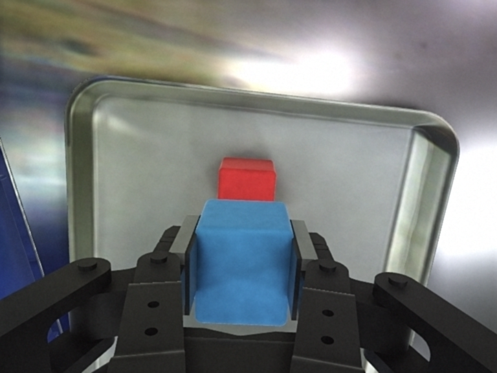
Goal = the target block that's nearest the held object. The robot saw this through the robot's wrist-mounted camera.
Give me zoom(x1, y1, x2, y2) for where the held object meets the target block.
zoom(160, 140, 350, 330)
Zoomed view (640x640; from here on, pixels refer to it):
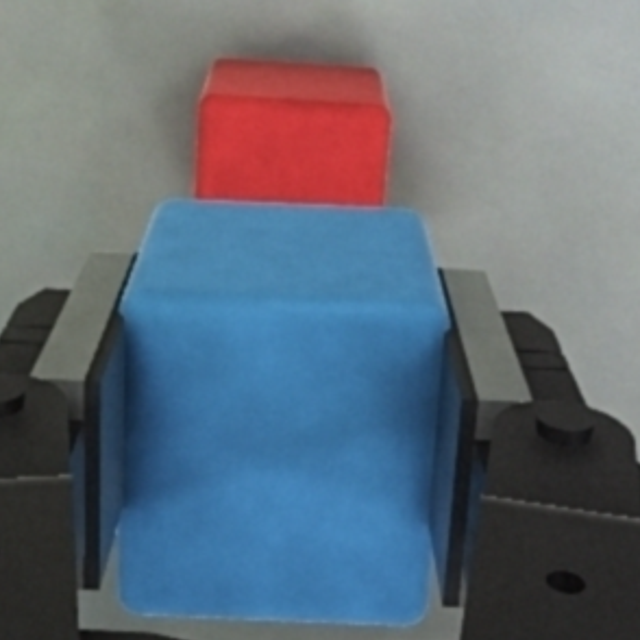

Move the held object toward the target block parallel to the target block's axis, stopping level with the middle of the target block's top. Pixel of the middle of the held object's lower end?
(290, 168)

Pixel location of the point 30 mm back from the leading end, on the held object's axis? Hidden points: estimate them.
(279, 450)

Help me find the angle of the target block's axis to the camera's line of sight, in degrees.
19°

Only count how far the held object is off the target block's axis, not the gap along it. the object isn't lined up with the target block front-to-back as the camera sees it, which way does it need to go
back, away from the camera

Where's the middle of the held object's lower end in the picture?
(284, 336)

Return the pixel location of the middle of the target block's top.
(288, 205)

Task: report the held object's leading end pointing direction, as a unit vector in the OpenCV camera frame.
[0.01, -0.28, 0.96]

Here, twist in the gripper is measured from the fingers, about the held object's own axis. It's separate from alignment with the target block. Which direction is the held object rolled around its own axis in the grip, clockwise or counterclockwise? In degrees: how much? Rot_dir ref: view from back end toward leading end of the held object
0°

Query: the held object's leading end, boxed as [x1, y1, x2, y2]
[154, 194, 423, 470]

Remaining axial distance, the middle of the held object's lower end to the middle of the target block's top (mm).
75.4 mm
